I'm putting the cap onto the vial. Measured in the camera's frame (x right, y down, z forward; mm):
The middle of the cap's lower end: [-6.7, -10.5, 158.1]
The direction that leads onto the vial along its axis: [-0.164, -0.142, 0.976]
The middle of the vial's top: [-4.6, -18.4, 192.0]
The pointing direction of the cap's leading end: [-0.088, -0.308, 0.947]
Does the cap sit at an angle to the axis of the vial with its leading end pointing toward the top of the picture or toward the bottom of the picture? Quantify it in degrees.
10 degrees up
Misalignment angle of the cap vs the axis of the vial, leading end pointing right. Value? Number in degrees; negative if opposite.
4
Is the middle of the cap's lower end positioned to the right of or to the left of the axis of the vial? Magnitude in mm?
7.7 mm left
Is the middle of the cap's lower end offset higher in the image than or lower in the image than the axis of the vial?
lower
